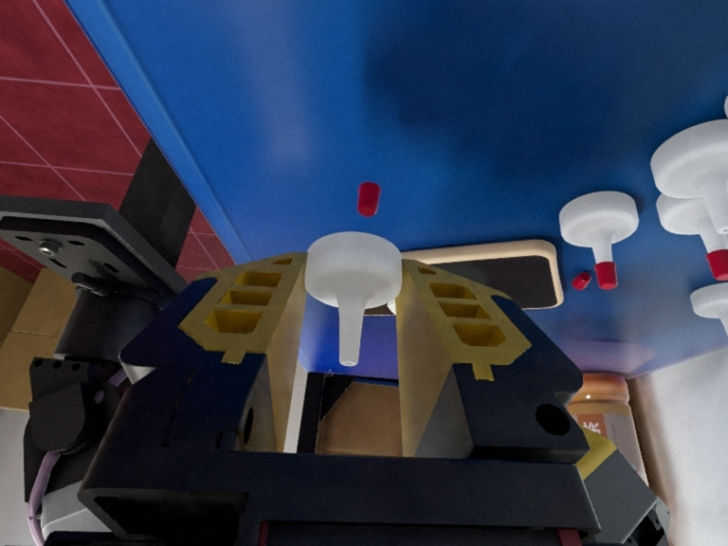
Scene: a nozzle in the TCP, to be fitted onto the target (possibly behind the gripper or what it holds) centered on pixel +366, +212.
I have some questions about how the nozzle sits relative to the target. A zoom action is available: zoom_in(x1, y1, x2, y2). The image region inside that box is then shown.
zoom_in(220, 170, 450, 400)
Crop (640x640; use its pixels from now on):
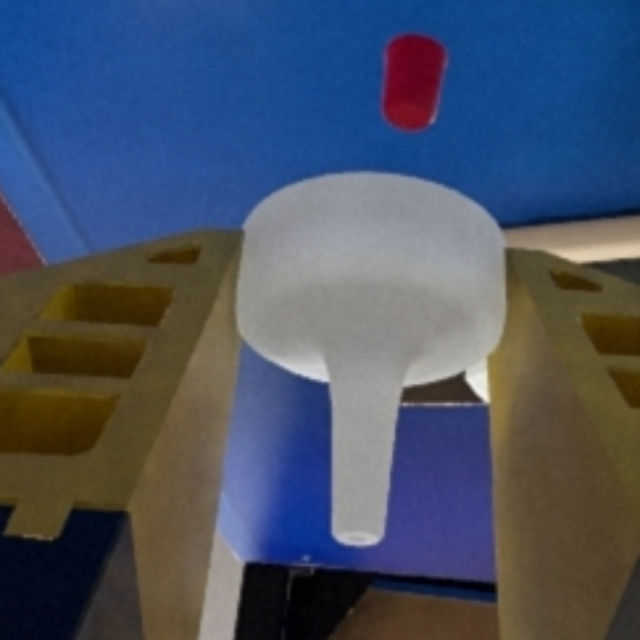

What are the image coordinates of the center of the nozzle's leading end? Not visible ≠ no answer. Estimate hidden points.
(373, 250)

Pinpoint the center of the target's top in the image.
(408, 118)

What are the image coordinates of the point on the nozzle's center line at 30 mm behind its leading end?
(360, 484)

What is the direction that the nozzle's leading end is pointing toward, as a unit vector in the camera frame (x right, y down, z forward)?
[0.03, -0.86, 0.51]

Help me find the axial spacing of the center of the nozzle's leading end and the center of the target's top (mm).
21 mm

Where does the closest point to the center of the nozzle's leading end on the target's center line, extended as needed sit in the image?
(391, 259)

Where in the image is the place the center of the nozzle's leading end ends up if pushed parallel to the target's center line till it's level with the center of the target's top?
(392, 108)

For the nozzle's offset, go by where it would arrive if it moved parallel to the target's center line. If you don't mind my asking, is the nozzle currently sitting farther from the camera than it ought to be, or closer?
closer

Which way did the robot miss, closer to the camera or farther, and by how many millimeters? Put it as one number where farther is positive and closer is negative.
-2 mm

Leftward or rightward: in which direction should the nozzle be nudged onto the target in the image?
Rightward

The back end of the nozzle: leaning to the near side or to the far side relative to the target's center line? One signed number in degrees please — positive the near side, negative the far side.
5

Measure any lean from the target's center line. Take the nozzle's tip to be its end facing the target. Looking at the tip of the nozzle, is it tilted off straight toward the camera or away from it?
Away

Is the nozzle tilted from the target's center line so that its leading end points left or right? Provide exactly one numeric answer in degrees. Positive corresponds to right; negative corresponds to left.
-4

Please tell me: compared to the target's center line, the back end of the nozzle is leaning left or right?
Right
